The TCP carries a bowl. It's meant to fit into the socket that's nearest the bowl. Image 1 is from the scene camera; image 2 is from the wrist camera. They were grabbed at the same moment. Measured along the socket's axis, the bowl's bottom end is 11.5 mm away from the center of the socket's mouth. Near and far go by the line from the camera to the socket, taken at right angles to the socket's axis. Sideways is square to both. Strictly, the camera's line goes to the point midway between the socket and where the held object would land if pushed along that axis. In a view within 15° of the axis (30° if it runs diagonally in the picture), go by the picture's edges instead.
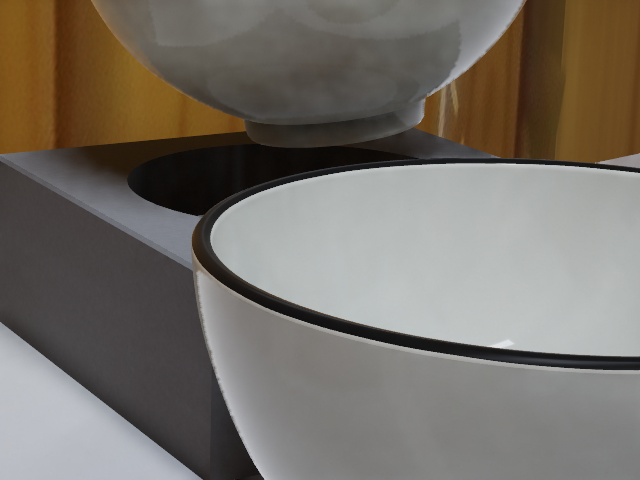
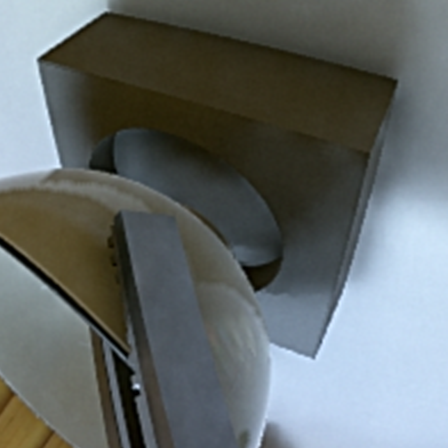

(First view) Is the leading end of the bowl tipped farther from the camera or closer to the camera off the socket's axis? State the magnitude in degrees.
0°
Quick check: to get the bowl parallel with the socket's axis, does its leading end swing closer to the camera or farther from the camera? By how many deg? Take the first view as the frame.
0°
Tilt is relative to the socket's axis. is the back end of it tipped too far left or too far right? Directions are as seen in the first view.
left
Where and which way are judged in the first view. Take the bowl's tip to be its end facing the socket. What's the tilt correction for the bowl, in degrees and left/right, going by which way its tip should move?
8° left
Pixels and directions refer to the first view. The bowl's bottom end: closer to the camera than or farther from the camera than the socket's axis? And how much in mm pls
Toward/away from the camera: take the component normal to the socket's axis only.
6.9 mm farther
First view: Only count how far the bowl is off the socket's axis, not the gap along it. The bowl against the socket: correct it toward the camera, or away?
toward the camera
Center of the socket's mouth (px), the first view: (301, 181)
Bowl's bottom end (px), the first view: (336, 127)
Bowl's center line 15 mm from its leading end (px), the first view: (329, 63)
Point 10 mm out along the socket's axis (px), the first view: (302, 138)
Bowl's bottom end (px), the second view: (187, 250)
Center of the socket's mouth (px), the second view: (178, 221)
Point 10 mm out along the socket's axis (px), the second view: (164, 240)
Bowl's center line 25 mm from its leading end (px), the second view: (140, 297)
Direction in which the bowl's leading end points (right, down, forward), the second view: [0.54, -0.47, 0.70]
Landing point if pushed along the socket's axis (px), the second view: (203, 227)
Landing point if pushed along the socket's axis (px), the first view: (334, 175)
